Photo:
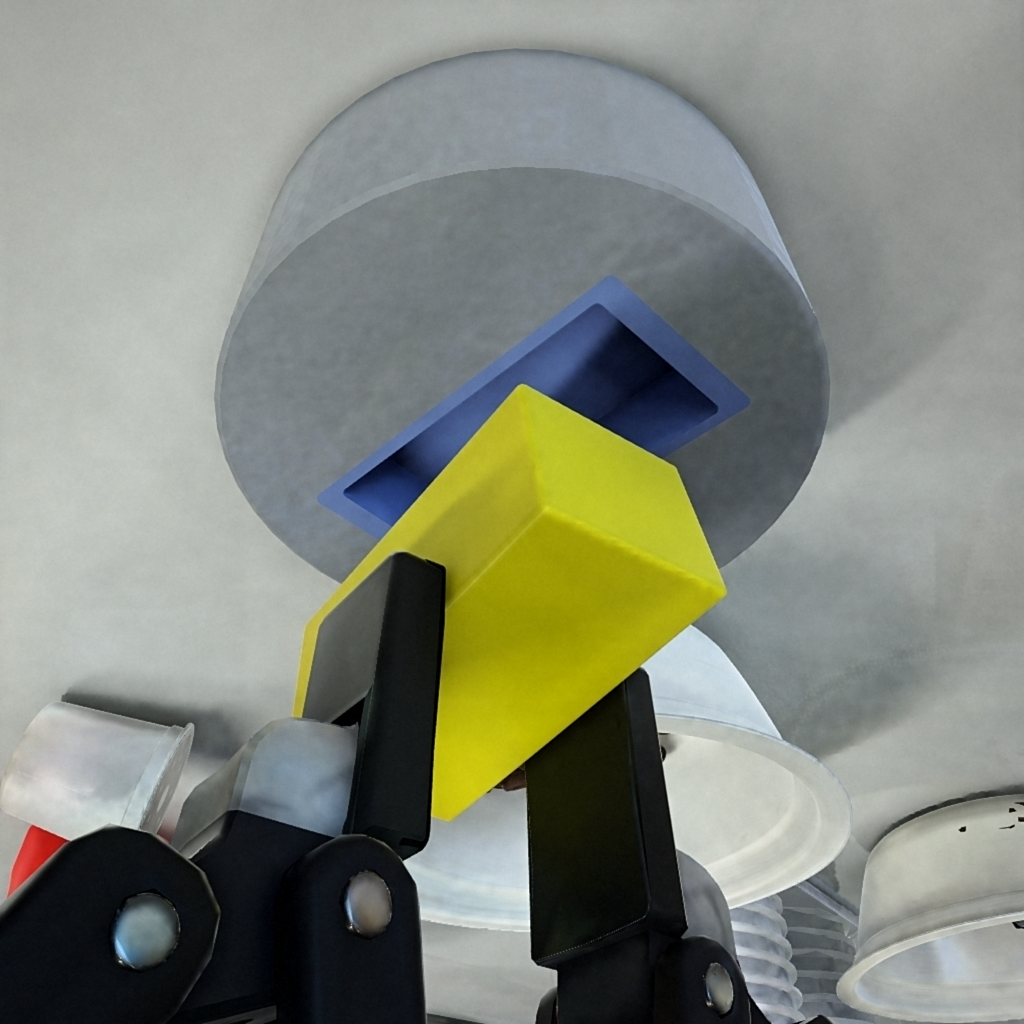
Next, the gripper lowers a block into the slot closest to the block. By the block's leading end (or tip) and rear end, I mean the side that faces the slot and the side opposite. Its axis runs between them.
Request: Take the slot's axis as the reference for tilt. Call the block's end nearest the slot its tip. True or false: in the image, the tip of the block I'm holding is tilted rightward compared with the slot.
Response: False

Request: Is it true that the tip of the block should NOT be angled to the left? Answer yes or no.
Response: yes

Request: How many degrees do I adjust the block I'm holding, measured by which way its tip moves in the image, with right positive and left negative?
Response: 4.3°

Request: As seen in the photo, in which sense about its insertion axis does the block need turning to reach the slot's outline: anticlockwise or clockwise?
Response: clockwise

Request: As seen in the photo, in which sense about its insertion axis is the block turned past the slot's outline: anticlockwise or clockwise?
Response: anticlockwise

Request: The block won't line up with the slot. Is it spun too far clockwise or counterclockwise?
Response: It's spun 8.8° too far counterclockwise.

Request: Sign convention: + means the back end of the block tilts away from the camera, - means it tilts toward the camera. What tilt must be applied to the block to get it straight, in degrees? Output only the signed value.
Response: +7.3

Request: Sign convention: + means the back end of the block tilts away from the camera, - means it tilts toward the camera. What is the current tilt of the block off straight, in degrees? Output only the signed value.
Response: -7.3

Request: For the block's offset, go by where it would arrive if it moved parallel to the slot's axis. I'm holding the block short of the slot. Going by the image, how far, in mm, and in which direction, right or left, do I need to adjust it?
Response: 7.2 mm, right

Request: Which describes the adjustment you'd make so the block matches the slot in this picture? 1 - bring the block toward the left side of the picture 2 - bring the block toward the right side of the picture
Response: 2
